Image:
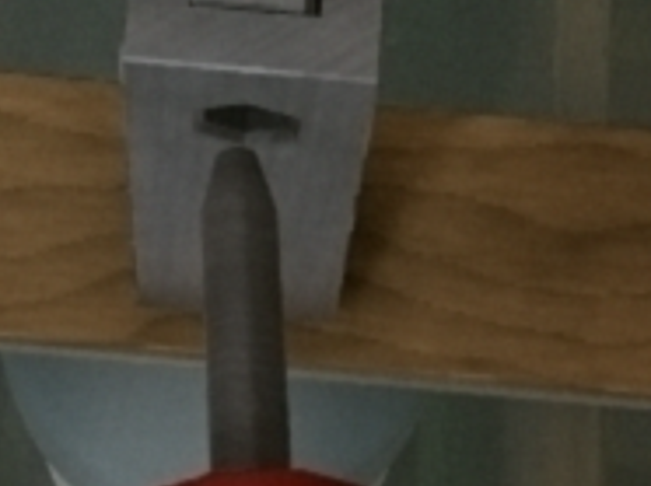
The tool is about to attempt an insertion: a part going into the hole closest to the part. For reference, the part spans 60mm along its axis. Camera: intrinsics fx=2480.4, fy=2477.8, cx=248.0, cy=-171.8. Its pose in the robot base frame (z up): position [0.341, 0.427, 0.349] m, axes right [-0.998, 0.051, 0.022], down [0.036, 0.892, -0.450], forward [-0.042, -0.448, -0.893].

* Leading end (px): (235, 153)
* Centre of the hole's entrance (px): (246, 124)
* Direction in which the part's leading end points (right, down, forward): [-0.05, -0.86, 0.51]
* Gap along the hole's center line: 4.7 mm
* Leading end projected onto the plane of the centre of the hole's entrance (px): (241, 97)

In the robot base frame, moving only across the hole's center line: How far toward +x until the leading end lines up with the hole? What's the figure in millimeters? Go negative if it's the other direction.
-0.5

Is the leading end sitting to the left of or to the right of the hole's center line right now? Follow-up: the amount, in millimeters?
Left, 0.6 mm

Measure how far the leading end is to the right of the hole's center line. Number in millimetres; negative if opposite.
-0.6

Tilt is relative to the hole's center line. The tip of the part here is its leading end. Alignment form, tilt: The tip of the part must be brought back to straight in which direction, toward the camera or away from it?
The tip must be brought back 4.3° toward the camera.

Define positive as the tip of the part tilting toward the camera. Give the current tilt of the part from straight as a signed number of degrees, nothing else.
-4.3

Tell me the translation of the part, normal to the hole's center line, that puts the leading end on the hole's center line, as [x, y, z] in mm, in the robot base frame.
[-0.5, 0.1, -6.0]

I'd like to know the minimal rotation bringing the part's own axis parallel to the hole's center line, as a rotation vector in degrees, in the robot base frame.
[-4, 1, -7]

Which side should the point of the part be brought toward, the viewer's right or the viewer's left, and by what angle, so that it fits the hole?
The viewer's right, 7.4°

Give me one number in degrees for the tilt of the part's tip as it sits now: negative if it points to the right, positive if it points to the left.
+7.4°

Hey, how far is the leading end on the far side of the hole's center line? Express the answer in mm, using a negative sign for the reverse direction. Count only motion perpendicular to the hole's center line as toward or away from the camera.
-6.0

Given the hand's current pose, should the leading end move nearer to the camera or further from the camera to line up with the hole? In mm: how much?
Further, 6.0 mm
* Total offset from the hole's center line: 6.0 mm
